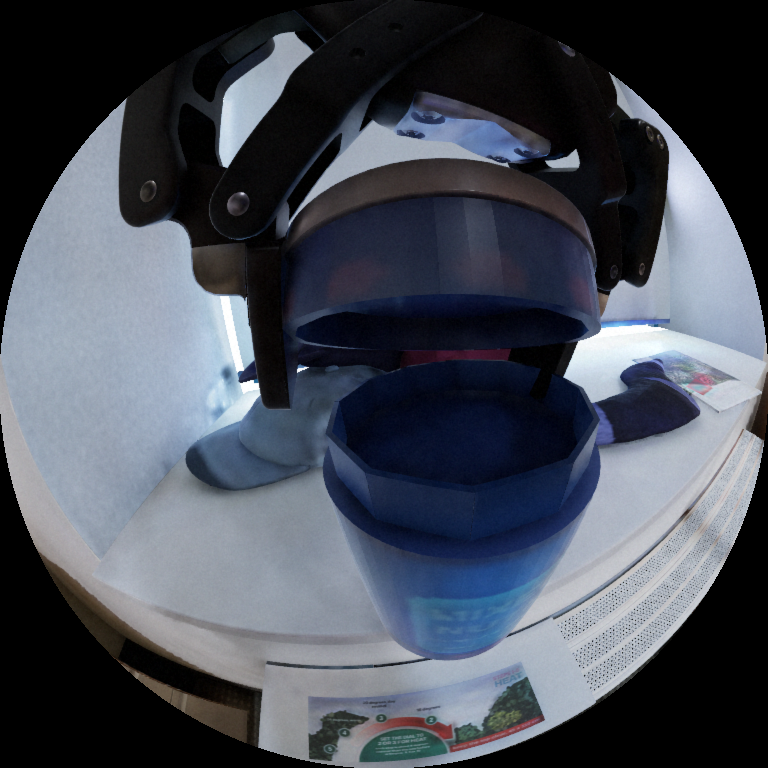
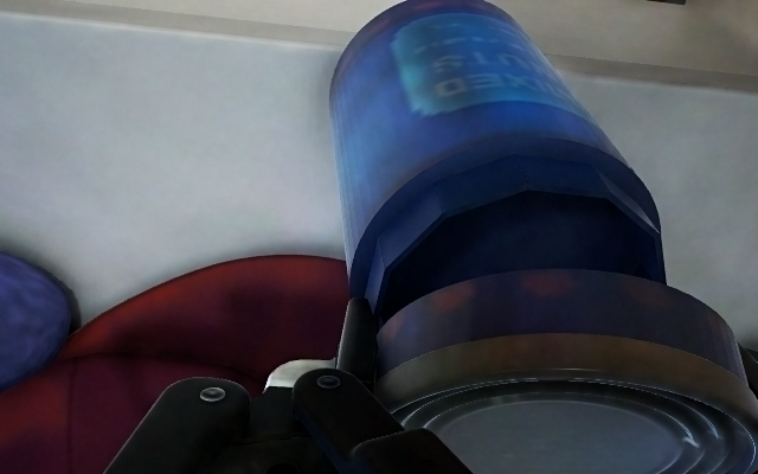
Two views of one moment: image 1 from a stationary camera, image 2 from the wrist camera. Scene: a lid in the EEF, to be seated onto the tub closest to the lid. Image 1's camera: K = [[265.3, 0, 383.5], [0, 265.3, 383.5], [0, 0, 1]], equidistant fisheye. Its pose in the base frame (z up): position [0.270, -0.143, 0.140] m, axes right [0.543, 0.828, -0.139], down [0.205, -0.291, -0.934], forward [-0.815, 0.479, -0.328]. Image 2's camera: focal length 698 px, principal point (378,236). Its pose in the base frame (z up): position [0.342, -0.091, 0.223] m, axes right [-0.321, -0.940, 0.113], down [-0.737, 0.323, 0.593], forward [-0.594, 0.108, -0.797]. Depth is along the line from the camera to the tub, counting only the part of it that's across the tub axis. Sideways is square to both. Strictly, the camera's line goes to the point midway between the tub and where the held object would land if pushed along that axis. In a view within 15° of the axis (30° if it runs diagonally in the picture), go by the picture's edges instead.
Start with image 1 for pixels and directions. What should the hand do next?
Tilt the lid's rear end 3° left and 18° closer to the camera, pivoting on its leading end. Shift the lid 4 mm right and 3 mm closer to the camera. Then guide it straight on.
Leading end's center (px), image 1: (441,338)
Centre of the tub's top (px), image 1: (462,394)
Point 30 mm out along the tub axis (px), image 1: (453,267)
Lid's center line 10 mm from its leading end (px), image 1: (440,298)
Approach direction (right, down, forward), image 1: [0.14, 0.93, 0.33]
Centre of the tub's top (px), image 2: (519,312)
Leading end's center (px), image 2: (545,373)
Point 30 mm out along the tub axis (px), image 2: (563,422)
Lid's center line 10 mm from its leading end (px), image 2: (548,418)
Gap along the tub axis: 14 mm
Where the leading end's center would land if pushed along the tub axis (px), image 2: (526,327)
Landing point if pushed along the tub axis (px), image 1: (445,390)

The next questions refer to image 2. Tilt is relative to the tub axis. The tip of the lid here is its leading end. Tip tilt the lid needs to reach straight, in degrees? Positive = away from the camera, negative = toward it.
+9°

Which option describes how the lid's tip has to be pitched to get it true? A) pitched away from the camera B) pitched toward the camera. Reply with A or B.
A
